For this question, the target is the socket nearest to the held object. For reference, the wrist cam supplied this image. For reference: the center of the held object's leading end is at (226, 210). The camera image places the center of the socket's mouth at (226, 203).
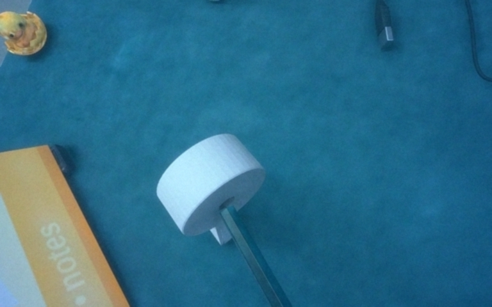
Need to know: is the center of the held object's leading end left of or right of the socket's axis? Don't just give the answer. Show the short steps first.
Leading end at (226, 210), socket at (226, 203)
Gap along the axis ≈ 5.2 mm
Pushed straight in, it lands at (220, 202)
Its miss has a component of 4.6 px left
Scale that way ≈ 2.02 px/mm
Offset = 4.6 / 2.02 = 2.3 mm
Answer: left
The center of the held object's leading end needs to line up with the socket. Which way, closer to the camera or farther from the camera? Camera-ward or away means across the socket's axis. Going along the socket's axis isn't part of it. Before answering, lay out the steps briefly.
Leading end at (226, 210), socket at (226, 203)
Gap along the axis ≈ 5.2 mm
Pushed straight in, it lands at (220, 202)
Its miss has a component of 4.8 px closer to the camera
Scale that way ≈ 0.6 px/mm
Offset = 4.8 / 0.6 = 8.0 mm
Answer: farther
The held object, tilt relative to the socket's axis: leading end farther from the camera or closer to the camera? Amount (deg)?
3° farther
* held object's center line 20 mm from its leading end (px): (247, 247)
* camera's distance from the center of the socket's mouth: 16.1 cm
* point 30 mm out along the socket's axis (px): (263, 251)
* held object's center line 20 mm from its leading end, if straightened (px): (252, 244)
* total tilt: 8°
